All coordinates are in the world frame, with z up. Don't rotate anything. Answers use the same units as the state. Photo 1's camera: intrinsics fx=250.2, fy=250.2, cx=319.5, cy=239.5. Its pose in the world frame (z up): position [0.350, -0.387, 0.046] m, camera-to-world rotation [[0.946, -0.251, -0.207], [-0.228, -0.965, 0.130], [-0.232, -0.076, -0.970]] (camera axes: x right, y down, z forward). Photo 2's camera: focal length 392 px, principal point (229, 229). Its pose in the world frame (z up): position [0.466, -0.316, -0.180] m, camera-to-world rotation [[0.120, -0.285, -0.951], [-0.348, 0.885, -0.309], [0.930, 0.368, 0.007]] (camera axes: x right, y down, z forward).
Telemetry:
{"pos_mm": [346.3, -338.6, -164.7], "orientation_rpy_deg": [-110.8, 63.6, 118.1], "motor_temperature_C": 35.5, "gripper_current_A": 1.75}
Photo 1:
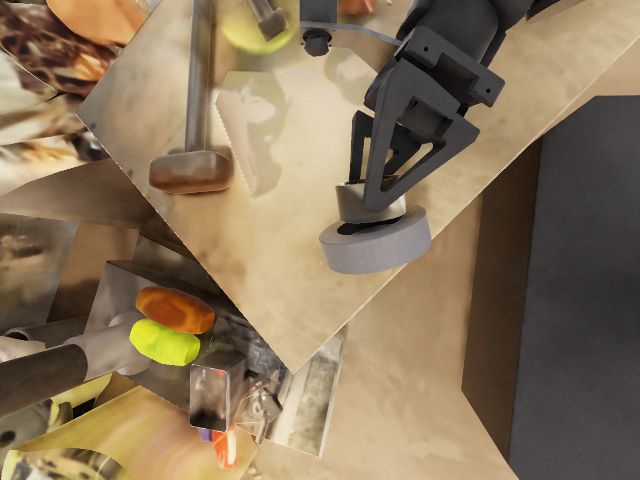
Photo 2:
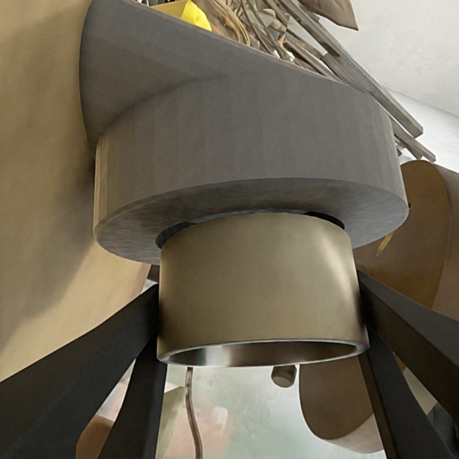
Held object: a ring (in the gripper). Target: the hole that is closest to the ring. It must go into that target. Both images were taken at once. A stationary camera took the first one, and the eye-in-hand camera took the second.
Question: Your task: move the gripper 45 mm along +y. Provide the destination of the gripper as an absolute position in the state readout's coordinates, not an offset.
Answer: [346.3, -293.6, -164.7]
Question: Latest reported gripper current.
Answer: 1.75 A
